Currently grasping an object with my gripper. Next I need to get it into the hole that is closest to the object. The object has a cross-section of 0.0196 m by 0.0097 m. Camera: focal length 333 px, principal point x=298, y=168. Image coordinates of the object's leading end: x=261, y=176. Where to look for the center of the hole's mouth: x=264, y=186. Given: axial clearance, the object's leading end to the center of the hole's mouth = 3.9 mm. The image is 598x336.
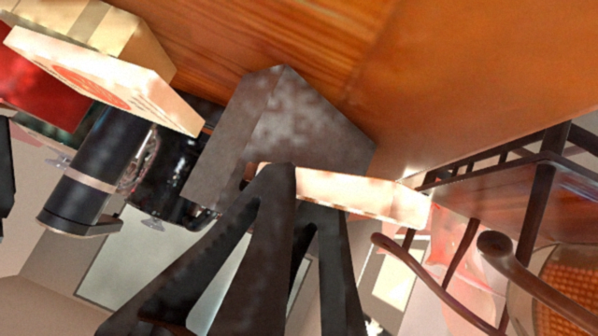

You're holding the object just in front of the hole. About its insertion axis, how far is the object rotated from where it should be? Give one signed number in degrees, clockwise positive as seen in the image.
-10.0°

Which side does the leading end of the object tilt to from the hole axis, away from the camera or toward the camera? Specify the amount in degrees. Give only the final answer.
1.3° toward

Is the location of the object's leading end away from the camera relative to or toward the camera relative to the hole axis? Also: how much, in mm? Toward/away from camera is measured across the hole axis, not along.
5.5 mm toward

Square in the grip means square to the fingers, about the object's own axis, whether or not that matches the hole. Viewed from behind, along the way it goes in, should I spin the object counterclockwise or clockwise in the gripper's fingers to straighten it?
clockwise

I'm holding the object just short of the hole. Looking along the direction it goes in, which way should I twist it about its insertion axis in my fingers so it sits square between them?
Clockwise
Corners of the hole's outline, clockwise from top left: x=251, y=160, x=289, y=183, x=277, y=210, x=237, y=189
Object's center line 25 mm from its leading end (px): x=298, y=183
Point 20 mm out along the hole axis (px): x=291, y=193
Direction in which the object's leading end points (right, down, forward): [-0.63, -0.09, 0.77]
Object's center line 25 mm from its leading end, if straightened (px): x=297, y=183
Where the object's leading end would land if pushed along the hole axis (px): x=256, y=175
